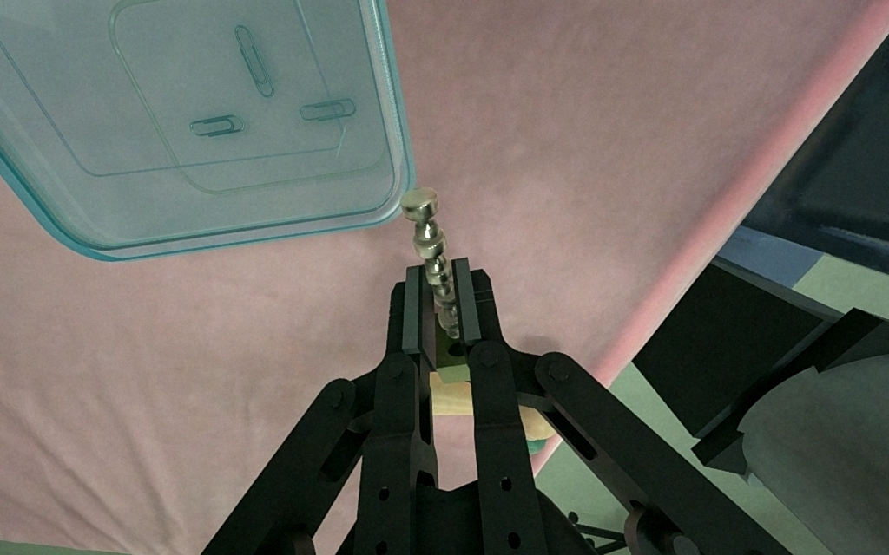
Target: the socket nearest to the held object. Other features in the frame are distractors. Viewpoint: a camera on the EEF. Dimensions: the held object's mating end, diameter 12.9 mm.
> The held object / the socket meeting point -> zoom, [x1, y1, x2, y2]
[390, 250, 510, 370]
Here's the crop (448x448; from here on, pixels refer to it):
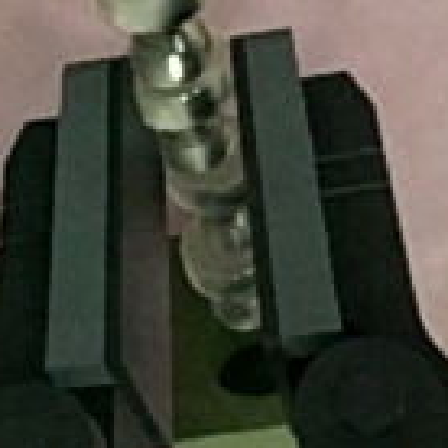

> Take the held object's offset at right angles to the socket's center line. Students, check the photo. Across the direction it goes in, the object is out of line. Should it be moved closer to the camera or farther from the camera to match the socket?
Closer

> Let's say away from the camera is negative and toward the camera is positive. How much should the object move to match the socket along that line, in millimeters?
+3.6 mm

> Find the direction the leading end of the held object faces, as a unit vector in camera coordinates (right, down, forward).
[0.19, 0.68, 0.70]

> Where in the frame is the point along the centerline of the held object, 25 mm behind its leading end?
(216, 197)

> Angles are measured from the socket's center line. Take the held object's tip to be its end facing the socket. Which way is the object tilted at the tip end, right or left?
Right

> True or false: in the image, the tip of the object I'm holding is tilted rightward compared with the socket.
True

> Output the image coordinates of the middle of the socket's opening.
(254, 343)

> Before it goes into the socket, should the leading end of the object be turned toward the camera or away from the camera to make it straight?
away

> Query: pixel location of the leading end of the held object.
(247, 306)

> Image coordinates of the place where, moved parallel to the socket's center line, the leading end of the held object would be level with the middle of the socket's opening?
(250, 319)

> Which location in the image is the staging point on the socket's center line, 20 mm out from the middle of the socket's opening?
(243, 293)
